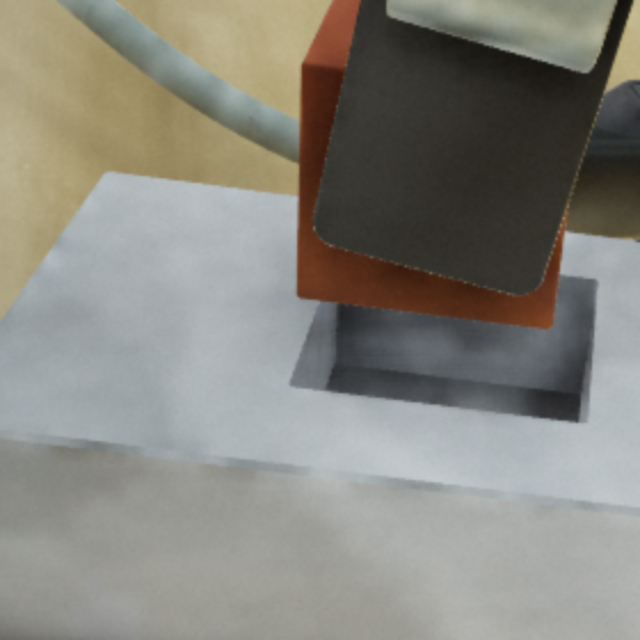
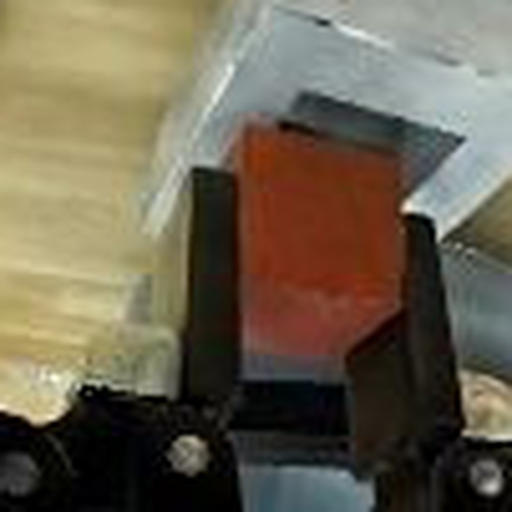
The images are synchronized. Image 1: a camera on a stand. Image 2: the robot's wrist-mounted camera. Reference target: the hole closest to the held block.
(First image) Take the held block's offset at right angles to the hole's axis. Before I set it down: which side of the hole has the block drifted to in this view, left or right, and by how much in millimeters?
Left, 2 millimeters

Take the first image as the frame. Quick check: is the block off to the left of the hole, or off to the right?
It's off to the left.

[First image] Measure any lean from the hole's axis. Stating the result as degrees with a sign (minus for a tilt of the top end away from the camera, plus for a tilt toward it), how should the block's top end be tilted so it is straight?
-3°

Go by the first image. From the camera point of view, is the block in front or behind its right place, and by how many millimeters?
Behind, 8 mm

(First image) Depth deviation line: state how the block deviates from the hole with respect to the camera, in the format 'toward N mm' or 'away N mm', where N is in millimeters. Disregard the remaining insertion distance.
away 8 mm
